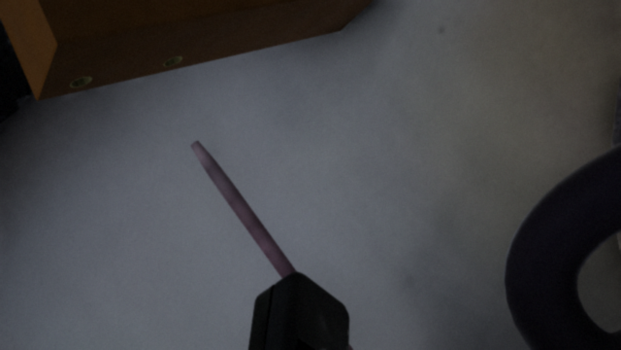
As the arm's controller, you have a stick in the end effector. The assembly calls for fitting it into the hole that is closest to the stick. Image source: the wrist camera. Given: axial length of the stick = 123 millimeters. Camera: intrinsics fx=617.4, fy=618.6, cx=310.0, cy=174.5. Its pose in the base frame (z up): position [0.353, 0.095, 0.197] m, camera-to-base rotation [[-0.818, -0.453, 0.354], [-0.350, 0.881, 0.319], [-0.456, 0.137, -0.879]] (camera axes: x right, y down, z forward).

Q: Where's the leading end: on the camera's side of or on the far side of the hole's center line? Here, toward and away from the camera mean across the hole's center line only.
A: far side
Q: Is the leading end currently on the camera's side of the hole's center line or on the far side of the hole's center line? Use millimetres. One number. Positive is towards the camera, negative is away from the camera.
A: -4
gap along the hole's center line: 22 mm
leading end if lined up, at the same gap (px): (206, 134)
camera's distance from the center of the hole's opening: 17.3 cm
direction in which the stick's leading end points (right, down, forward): [-0.59, -0.81, 0.04]
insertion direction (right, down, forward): [-0.43, -0.90, 0.08]
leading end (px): (194, 143)
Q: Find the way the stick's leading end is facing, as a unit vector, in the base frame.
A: [0.86, -0.49, 0.12]
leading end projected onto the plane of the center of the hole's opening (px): (161, 71)
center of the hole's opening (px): (172, 61)
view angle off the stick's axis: 79°
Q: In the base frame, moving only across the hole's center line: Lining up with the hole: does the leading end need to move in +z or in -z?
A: +z
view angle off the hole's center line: 71°
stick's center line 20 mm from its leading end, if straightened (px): (224, 209)
